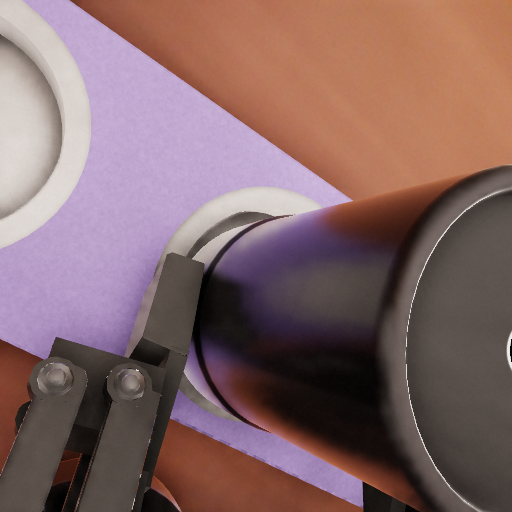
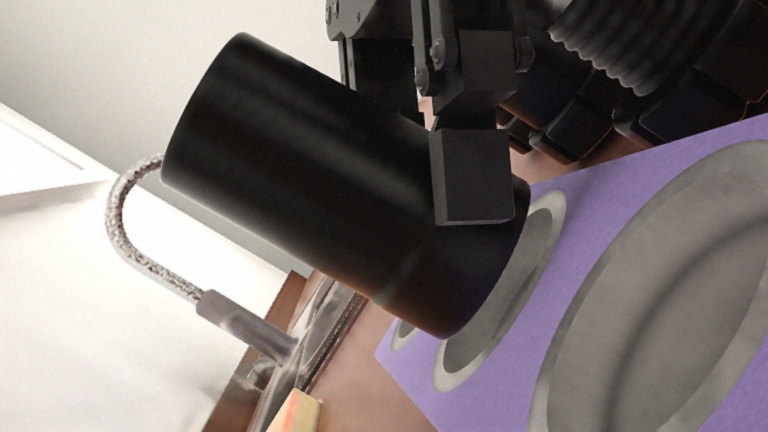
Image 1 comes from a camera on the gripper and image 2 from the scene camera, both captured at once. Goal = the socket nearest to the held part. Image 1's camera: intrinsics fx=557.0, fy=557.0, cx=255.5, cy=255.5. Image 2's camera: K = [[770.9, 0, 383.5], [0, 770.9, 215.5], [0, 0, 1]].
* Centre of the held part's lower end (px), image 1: [263, 319]
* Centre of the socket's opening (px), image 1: [267, 304]
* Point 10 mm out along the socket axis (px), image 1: [284, 308]
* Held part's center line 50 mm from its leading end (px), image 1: [398, 334]
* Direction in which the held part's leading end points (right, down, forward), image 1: [-0.38, 0.06, 0.92]
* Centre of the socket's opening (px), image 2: [495, 289]
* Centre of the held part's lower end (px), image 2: [482, 260]
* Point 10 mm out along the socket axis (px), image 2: [460, 267]
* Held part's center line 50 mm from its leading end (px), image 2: [298, 159]
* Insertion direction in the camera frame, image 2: [0.85, 0.53, 0.07]
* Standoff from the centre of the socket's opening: 6.8 mm
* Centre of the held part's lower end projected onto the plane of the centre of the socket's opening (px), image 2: [505, 274]
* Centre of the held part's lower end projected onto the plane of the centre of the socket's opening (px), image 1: [252, 315]
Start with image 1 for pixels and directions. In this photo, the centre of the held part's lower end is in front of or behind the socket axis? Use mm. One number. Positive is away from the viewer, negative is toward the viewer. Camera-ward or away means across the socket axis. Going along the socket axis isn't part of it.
-3.0
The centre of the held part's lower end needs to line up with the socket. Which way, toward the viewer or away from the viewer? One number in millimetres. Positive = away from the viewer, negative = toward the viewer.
3.0
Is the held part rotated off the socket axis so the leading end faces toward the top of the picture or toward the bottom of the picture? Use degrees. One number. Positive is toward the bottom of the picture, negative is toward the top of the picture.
3.8
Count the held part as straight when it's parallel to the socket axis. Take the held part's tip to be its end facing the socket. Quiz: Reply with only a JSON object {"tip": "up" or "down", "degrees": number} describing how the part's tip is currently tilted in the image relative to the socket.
{"tip": "down", "degrees": 3.8}
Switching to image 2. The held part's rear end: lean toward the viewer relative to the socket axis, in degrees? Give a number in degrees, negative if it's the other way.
2.1
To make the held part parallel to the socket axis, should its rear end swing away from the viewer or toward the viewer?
Away
